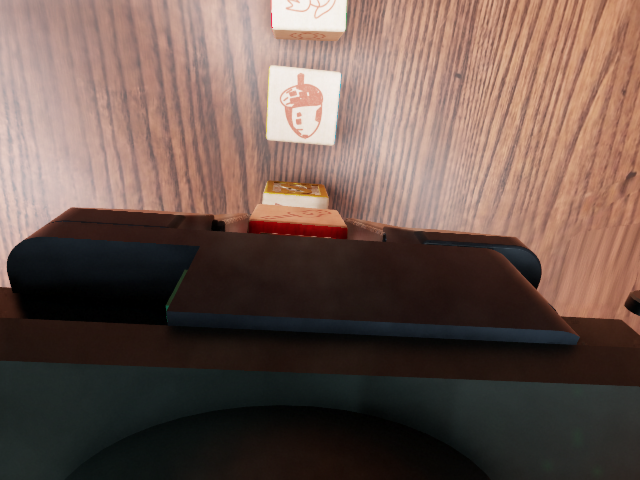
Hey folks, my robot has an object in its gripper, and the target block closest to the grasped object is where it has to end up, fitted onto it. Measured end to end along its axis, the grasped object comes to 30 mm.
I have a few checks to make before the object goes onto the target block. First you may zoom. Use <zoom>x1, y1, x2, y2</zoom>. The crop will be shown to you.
<zoom>210, 140, 370, 300</zoom>
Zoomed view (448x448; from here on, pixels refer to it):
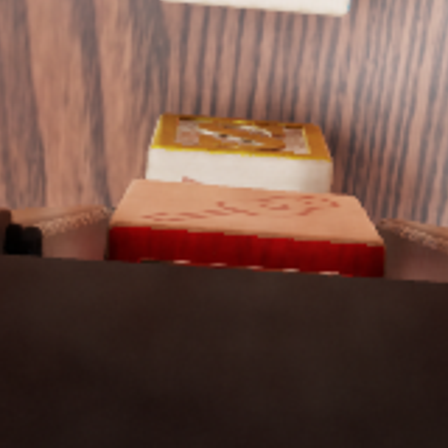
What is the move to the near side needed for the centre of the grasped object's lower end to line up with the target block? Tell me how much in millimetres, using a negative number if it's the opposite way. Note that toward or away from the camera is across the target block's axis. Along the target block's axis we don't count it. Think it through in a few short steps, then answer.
Leading end at [237, 296], target block at [235, 242]
Gap along the axis ≈ 35.9 mm
Pushed straight on, it lands at [236, 221]
Its miss has a component of 21.8 px to the near side
Scale that way ≈ 5.89 px/mm
Offset = 21.8 / 5.89 = 3.7 mm
Final answer: -3.7
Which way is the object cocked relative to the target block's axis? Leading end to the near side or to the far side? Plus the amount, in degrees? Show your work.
If it were straight, the object would be seen about 20° from end-on
It's seen about 15° from end-on
Its rear end leans 20 - 15 = 5° to the near side, so its leading end points to the far side
Final answer: far side, 5°
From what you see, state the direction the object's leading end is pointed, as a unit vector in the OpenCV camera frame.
[-0.06, -0.24, 0.97]
